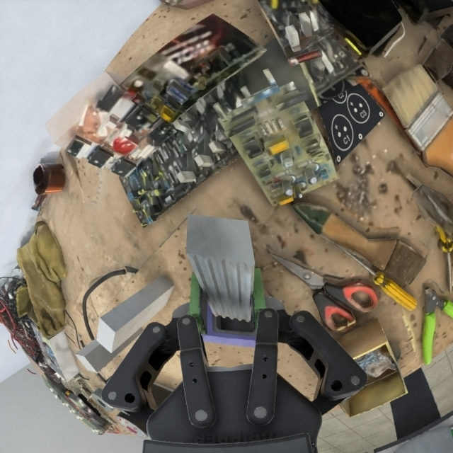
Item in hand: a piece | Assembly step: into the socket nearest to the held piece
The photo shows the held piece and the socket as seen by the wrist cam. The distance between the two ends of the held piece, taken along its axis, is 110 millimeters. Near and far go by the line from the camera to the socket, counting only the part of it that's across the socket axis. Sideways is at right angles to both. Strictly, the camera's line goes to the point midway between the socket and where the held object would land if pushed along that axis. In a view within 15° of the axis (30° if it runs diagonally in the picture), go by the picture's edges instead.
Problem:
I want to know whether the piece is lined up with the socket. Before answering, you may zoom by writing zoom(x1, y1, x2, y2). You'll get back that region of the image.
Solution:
zoom(130, 200, 330, 400)
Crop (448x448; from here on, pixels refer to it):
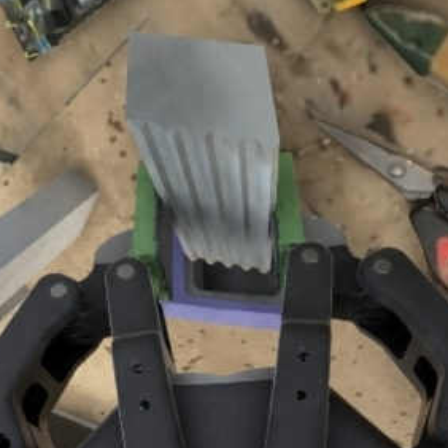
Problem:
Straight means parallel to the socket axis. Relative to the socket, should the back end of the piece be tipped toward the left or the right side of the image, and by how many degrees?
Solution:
Toward the left side, 6 degrees
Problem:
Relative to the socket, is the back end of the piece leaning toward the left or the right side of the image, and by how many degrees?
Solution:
Toward the right side, 6 degrees
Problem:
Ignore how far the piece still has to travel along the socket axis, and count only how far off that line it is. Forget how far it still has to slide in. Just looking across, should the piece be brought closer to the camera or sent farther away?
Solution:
closer
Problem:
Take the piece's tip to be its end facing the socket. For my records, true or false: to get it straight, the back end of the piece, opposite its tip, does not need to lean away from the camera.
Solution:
False
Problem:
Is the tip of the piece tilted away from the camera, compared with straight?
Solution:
Yes
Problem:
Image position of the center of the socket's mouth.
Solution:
[232, 262]
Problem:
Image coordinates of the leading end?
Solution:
[224, 235]
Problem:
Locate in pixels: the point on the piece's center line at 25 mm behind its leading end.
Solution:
[220, 214]
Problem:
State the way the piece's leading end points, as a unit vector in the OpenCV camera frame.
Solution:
[0.08, 0.62, 0.78]
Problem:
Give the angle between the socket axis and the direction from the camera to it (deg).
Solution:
29
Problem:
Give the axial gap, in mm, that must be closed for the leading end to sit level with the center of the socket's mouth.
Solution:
7.3 mm
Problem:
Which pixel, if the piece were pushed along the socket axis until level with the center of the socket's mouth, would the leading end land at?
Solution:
[228, 242]
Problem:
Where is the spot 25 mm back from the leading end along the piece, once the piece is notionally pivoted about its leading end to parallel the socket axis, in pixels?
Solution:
[207, 204]
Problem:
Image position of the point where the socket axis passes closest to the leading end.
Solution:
[227, 254]
